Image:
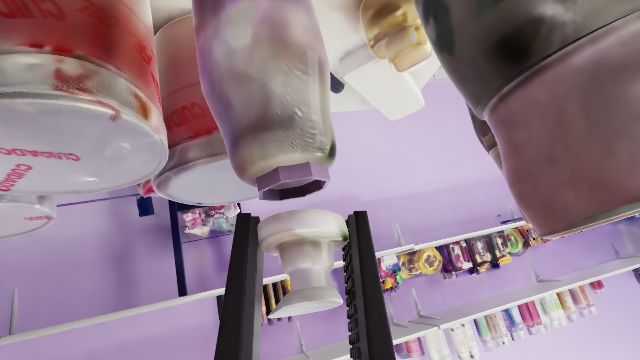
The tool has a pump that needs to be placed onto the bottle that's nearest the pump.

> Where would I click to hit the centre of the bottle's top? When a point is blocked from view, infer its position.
(293, 190)
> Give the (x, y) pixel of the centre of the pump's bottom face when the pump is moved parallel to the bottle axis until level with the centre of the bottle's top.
(295, 194)
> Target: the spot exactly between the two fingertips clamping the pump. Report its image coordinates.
(302, 227)
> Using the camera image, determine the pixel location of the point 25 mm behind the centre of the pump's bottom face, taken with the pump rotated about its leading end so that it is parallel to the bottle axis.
(317, 297)
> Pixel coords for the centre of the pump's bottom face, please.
(301, 224)
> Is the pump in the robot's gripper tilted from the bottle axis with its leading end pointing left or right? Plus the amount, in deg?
right, 8 deg
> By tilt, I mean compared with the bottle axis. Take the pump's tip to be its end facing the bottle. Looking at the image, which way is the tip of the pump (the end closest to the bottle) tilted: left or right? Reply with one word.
right
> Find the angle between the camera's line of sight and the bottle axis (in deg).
75 deg
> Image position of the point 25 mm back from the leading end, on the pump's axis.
(306, 298)
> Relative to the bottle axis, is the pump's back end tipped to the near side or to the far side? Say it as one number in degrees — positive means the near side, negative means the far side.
10
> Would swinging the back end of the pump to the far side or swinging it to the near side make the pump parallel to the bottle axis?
far side
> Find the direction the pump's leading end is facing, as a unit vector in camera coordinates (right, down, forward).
[-0.09, -0.89, 0.45]
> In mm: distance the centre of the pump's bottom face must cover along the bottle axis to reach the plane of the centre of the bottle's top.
11.3 mm
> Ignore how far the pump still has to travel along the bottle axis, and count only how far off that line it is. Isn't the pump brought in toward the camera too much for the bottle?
No
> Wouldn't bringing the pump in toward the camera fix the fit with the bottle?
Yes
